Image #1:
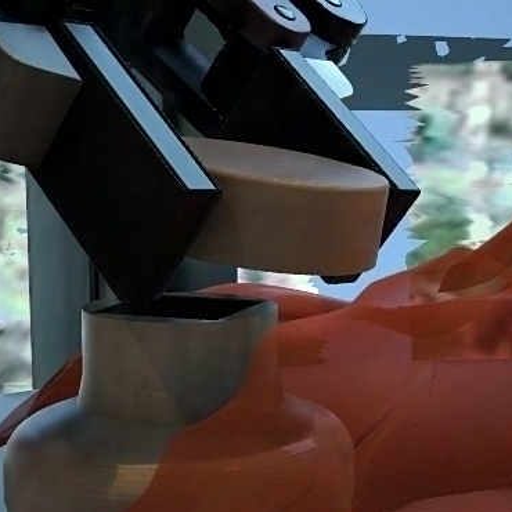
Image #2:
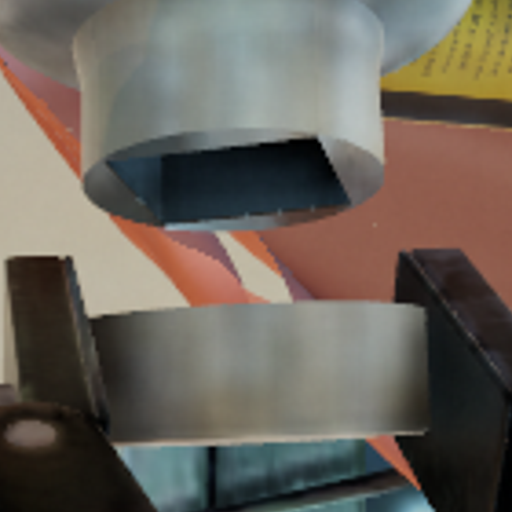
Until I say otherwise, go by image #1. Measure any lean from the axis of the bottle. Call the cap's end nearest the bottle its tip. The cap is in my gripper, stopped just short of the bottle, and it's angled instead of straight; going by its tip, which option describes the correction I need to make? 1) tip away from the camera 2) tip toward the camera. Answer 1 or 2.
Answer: 2
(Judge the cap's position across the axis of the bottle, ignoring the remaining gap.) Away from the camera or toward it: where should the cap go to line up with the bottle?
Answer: Away from it
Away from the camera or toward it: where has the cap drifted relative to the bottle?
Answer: Toward it
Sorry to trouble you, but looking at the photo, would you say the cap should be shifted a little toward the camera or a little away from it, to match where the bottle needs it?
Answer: away
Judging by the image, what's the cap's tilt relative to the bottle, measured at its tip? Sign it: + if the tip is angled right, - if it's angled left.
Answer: -8°
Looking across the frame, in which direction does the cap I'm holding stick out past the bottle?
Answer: To the right.
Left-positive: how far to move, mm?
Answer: 10.7 mm
